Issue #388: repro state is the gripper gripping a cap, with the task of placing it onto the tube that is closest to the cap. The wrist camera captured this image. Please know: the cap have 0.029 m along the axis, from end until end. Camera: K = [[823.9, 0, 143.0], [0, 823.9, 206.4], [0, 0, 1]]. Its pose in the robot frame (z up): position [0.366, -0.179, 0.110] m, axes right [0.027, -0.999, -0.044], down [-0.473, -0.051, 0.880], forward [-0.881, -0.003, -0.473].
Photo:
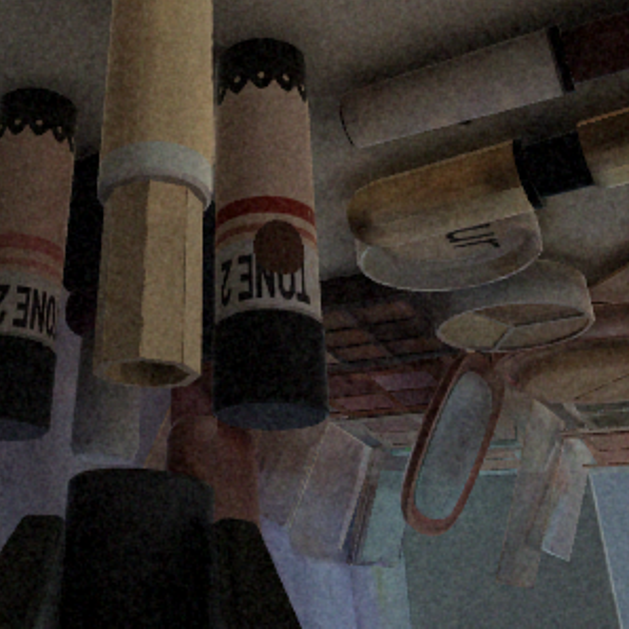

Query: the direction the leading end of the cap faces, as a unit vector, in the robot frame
[-0.01, -0.01, -1.00]

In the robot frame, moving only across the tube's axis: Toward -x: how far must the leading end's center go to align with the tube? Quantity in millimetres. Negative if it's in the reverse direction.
-3.6

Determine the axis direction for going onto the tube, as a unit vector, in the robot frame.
[0.00, 0.00, -1.00]

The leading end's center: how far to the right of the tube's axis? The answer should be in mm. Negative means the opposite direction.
-0.1

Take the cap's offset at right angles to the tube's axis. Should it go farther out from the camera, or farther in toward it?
Farther in toward the camera, 3.6 mm.

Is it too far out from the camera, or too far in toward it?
Too far out from the camera, 3.6 mm.

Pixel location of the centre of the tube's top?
(146, 374)

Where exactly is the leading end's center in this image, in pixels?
(141, 482)

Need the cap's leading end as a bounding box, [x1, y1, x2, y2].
[69, 466, 214, 495]

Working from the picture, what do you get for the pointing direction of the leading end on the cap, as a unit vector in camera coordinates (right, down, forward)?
[0.06, -0.87, 0.48]

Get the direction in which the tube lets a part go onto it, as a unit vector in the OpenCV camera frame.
[0.04, -0.88, 0.47]

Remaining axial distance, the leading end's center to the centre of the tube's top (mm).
13.0 mm

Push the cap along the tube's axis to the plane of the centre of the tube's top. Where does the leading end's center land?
(145, 382)

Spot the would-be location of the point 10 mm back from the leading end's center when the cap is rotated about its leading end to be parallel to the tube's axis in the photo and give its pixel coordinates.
(137, 567)
